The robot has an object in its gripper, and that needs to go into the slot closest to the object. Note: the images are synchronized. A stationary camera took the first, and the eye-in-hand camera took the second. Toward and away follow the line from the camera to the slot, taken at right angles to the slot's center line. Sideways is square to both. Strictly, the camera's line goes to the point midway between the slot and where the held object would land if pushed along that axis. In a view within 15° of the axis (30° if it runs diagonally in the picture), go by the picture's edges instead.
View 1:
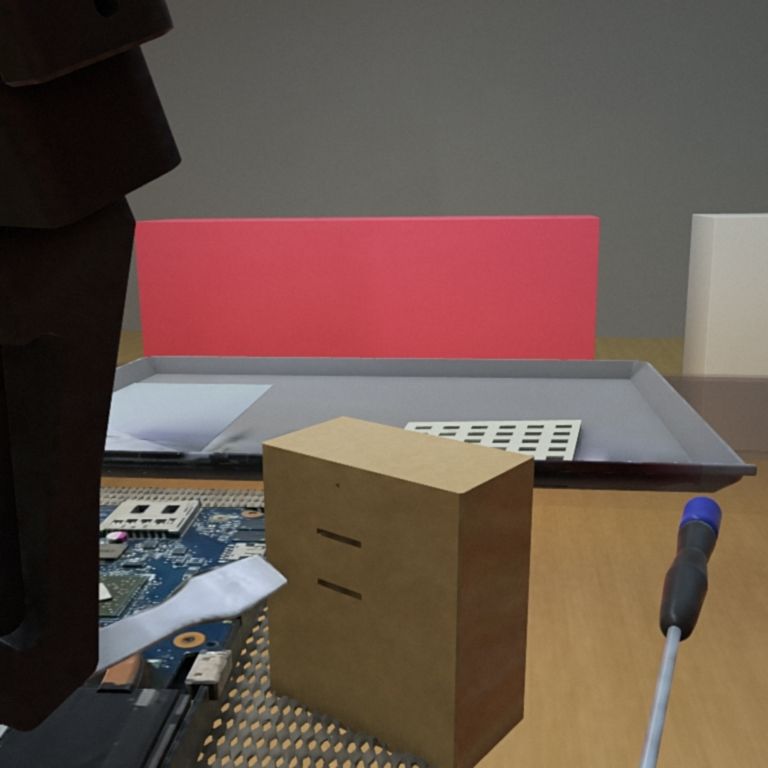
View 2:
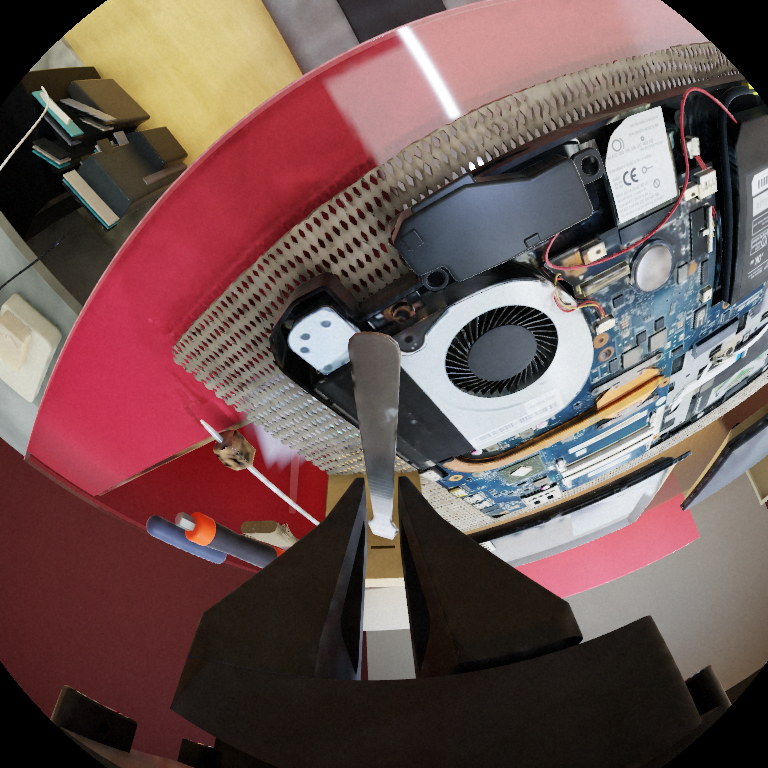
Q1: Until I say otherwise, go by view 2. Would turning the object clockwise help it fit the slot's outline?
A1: No.

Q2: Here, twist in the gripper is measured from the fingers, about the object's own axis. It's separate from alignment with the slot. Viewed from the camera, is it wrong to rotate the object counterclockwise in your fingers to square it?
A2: No
